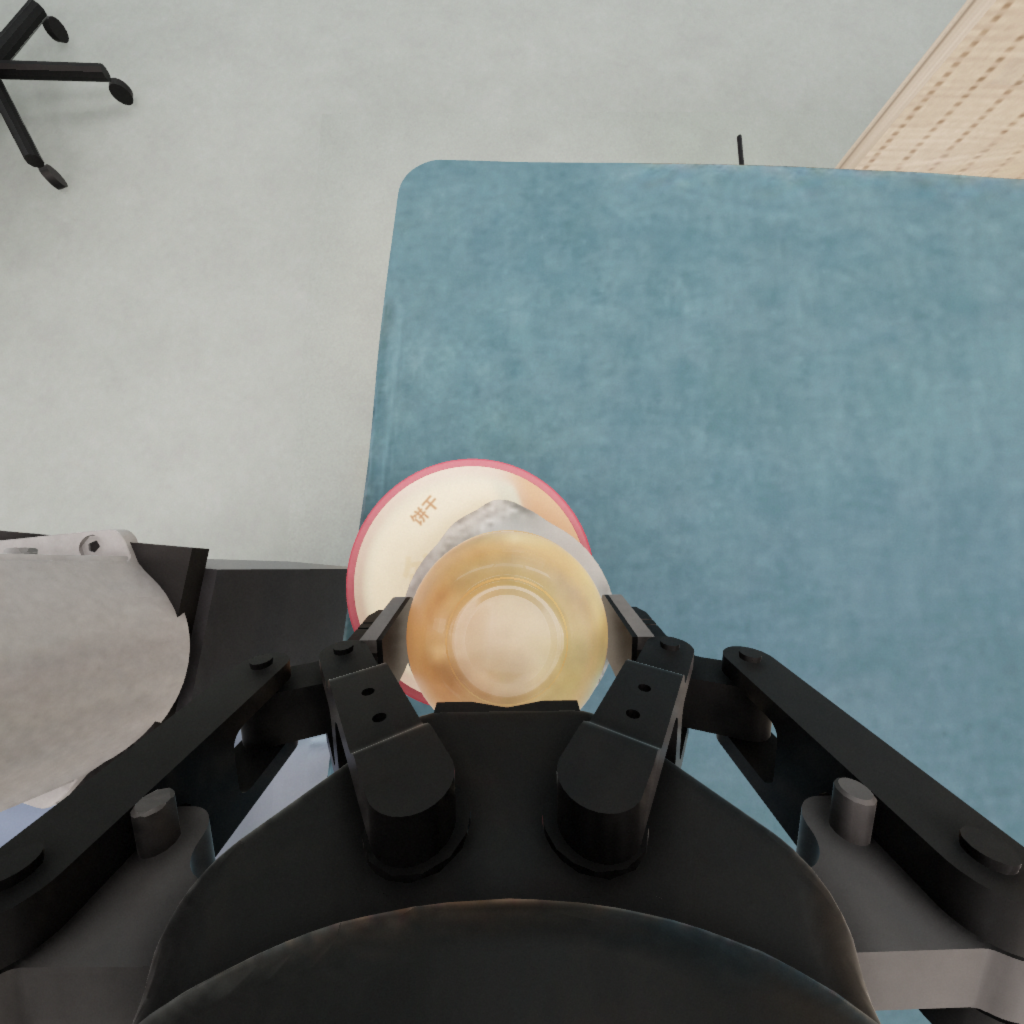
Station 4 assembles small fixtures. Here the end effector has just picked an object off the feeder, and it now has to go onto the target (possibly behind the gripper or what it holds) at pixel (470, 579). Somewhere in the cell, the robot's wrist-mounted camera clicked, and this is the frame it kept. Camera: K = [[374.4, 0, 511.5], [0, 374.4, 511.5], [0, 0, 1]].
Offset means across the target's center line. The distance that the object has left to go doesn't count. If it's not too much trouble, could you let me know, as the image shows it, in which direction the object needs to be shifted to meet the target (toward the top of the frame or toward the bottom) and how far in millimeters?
Toward the top of the frame, 13 mm

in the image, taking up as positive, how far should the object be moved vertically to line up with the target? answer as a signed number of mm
+13 mm

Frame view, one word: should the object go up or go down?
up

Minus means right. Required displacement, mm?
18 mm

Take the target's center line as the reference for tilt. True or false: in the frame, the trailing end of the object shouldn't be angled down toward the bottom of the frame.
False
